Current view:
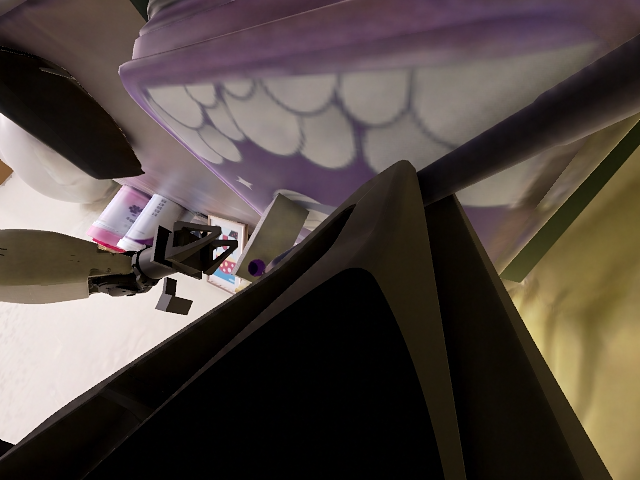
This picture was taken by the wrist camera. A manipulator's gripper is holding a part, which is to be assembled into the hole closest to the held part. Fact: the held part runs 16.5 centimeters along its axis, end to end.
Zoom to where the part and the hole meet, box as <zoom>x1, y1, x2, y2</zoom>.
<zoom>220, 230, 320, 330</zoom>
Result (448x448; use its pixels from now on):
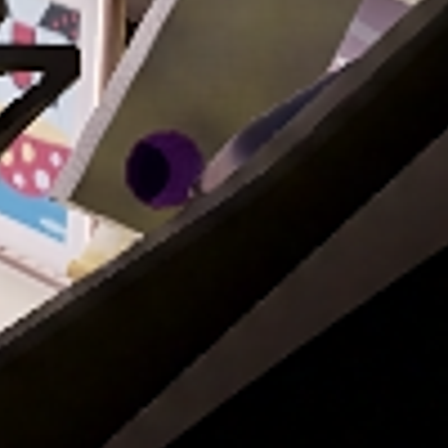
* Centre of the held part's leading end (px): (191, 192)
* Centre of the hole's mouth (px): (165, 169)
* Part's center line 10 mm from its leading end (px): (223, 175)
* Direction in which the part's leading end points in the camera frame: [-0.54, 0.29, 0.79]
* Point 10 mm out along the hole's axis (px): (179, 168)
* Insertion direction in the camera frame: [-0.39, 0.12, 0.91]
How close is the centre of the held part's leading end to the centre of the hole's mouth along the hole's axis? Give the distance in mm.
Unclear when looking along the axis: roughly 0 to 7 mm. A side view would help.
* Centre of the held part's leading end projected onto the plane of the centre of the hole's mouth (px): (188, 192)
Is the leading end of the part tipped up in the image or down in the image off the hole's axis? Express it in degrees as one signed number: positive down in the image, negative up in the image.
11
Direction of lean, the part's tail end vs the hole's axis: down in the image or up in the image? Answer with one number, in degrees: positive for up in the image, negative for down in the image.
11
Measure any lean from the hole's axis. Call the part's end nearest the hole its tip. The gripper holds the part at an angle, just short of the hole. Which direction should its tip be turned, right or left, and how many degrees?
Right, 10 degrees
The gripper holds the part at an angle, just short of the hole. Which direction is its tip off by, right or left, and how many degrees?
Left, 10 degrees
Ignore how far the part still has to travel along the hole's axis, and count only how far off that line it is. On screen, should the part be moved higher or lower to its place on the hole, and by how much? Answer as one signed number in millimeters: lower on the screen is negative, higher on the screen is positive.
+2.7 mm
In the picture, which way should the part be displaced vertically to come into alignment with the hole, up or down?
Up
